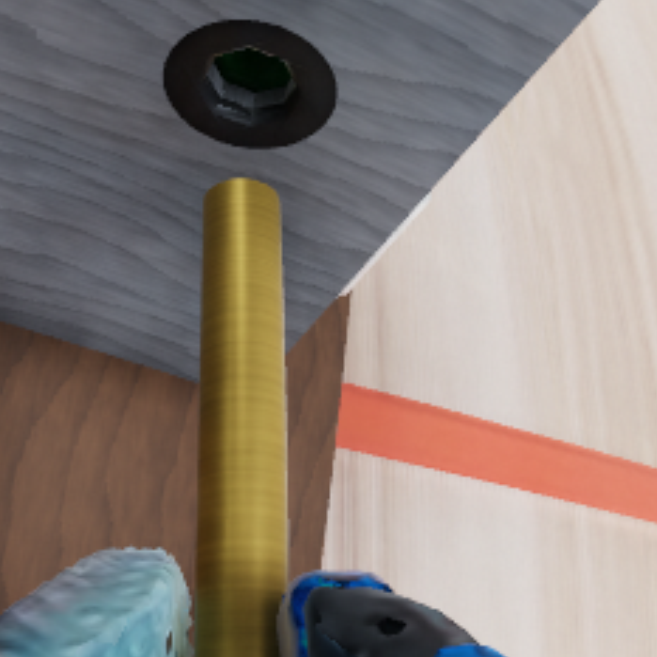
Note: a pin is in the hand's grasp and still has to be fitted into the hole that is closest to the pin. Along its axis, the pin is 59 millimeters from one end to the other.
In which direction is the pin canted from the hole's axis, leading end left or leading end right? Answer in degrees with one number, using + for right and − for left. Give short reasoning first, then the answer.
Leading end at [241, 198]
30 mm back along its center line: [242, 463]
If it were straight, that would be at [187, 450]
The difference has a component of 56.6 px right
At about 11.27 px/mm, that's 56.6 / 11.27 = 5.0 mm
Its tail end leans asin(5.0 / 30) = 10° that way, so its leading end points left
So: -10
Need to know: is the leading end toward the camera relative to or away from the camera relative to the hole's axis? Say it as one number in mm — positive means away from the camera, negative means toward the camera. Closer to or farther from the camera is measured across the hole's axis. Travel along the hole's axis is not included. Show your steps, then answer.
Leading end at [241, 198], hole at [250, 87]
Gap along the axis ≈ 8.4 mm
Pushed straight in, it lands at [253, 143]
Its miss has a component of 54.9 px away from the camera
Scale that way ≈ 6.7 px/mm
Offset = 54.9 / 6.7 = 8.2 mm
So: +8.2
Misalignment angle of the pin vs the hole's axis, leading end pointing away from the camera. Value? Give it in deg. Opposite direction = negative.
-2
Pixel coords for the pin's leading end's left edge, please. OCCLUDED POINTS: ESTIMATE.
[203, 195]
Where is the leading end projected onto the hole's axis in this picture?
[237, 141]
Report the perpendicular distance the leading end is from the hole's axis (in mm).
8.3 mm
